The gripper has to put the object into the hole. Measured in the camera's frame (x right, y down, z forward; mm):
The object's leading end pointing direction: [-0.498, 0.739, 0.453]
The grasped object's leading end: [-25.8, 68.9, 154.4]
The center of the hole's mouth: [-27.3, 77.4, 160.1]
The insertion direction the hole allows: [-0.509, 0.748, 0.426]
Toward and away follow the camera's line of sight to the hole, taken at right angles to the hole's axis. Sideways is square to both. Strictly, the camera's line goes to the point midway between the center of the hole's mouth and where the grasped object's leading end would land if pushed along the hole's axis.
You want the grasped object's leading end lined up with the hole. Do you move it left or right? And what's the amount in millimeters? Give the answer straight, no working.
3.2 mm right
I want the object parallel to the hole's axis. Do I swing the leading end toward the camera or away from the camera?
Toward
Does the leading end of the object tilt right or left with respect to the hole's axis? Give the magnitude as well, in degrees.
0°
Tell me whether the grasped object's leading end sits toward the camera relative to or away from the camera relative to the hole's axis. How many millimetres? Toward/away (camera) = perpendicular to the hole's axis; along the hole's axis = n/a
2.4 mm toward
